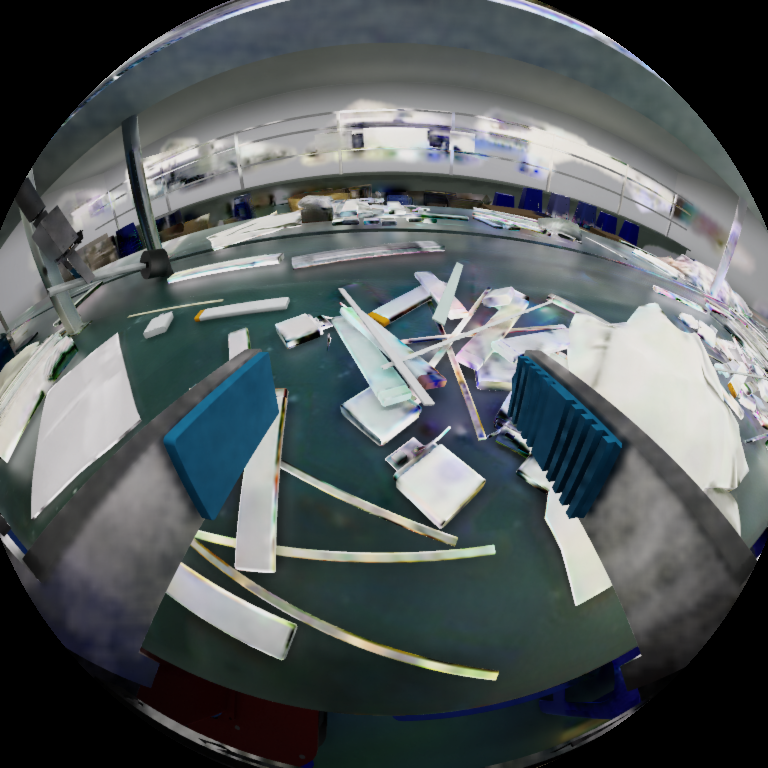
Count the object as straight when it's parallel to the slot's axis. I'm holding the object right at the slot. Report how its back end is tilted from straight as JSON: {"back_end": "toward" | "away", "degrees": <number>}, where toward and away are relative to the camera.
{"back_end": "toward", "degrees": 3.1}
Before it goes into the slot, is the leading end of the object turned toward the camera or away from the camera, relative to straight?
away
